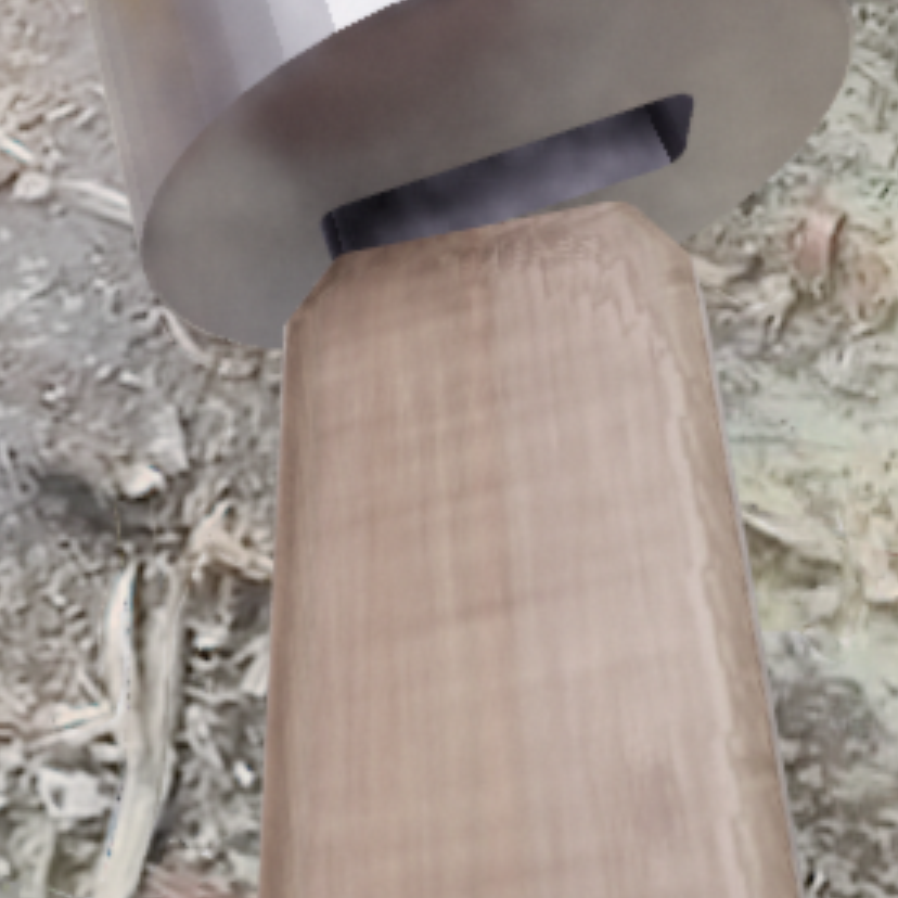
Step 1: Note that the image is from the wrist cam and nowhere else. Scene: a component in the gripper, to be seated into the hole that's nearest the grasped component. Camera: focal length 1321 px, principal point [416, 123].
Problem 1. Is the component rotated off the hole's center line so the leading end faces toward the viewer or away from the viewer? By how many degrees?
10 degrees away
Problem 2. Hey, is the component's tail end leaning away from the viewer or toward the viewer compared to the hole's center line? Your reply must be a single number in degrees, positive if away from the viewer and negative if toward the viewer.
-10
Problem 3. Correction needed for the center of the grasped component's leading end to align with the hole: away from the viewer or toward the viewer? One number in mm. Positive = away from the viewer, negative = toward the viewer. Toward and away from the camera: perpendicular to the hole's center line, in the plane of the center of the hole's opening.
8.2
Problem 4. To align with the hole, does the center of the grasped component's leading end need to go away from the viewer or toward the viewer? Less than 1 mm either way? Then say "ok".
Away
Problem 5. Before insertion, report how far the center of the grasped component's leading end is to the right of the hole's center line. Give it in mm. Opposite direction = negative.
-5.5
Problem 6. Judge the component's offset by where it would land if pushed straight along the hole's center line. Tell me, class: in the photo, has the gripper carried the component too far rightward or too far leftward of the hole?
It has carried it too far leftward.
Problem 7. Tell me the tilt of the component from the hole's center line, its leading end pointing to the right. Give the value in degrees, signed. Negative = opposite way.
14
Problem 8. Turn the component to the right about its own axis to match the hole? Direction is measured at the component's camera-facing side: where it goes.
Yes
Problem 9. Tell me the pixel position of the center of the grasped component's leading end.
[489, 258]
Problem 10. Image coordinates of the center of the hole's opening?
[509, 186]
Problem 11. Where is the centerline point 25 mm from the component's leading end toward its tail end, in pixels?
[501, 457]
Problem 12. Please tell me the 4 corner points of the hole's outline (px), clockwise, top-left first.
[311, 215], [695, 87], [685, 160], [339, 276]
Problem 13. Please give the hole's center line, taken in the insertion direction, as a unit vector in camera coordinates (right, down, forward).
[-0.29, -0.82, 0.49]
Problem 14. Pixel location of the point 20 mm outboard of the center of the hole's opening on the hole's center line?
[563, 326]
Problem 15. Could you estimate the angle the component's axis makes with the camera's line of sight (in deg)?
58
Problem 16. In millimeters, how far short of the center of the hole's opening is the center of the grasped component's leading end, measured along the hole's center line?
11.8 mm
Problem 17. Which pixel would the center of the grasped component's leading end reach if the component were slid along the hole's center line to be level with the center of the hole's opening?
[458, 174]
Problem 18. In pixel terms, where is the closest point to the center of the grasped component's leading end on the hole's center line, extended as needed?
[540, 266]
